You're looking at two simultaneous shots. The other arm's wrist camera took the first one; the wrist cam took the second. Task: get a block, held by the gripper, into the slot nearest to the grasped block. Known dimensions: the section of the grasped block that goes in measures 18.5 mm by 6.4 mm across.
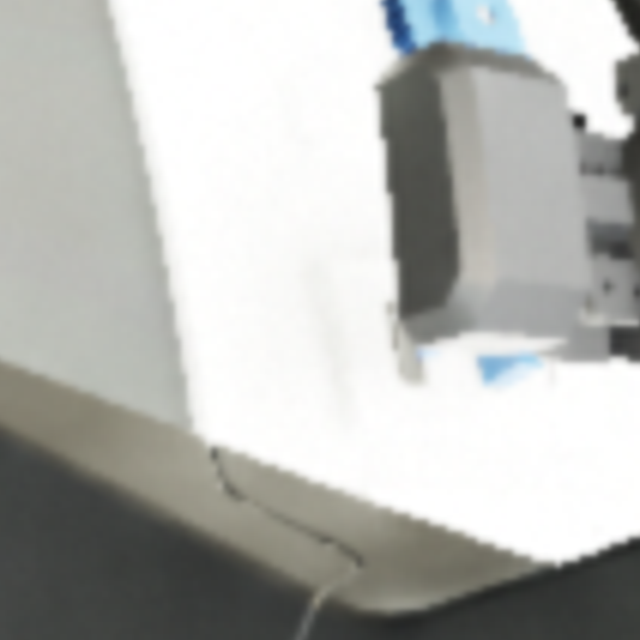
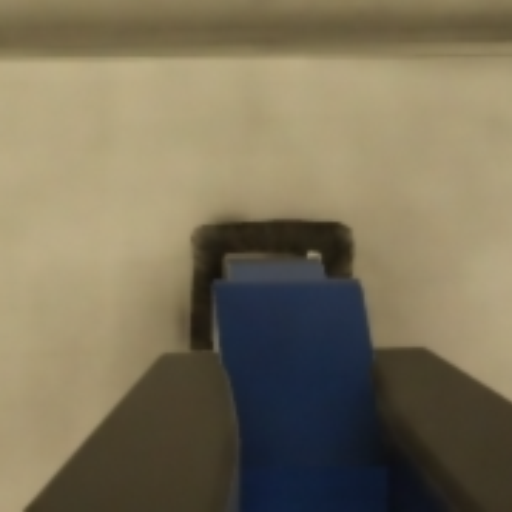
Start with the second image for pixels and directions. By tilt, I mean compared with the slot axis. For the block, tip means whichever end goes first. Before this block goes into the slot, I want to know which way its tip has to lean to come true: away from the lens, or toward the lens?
Away from the lens
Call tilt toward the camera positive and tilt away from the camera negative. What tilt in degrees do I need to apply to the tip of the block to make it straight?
-3°
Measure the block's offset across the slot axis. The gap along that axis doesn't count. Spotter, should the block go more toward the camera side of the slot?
No
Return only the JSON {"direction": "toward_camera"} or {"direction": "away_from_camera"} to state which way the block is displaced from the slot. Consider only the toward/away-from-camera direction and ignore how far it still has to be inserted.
{"direction": "toward_camera"}
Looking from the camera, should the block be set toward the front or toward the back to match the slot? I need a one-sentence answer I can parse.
It should be set toward the back.
